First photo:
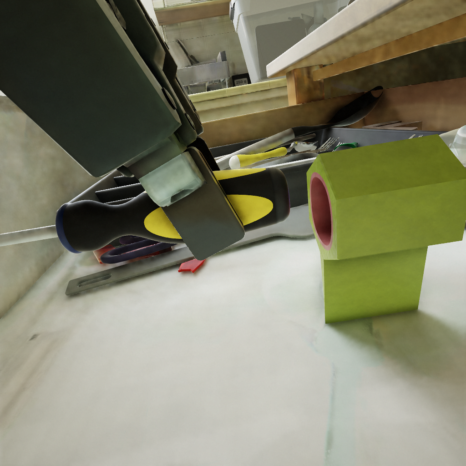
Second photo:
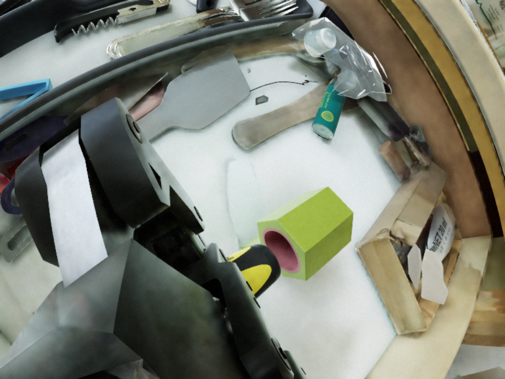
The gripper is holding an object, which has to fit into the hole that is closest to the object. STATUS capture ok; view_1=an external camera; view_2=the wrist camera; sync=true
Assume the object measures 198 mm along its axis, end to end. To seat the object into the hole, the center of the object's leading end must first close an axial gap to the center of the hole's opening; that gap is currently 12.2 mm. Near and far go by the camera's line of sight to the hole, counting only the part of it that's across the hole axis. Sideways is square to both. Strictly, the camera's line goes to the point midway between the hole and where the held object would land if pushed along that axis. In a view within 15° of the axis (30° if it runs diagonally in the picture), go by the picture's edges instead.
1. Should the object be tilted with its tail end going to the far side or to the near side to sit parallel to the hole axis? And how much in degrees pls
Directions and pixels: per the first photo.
1° to the near side
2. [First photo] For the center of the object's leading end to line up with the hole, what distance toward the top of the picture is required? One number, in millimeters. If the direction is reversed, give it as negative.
-9.7
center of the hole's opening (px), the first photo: [320, 211]
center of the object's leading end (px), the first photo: [288, 193]
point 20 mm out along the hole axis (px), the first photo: [273, 218]
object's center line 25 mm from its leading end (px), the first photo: [229, 202]
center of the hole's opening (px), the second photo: [280, 251]
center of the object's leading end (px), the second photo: [271, 257]
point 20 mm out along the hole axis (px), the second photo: [255, 268]
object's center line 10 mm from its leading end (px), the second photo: [256, 267]
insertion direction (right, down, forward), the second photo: [0.78, -0.41, 0.48]
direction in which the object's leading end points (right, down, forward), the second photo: [0.78, -0.40, 0.48]
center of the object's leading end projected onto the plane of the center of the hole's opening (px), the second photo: [286, 246]
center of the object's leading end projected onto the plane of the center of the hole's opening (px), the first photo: [317, 188]
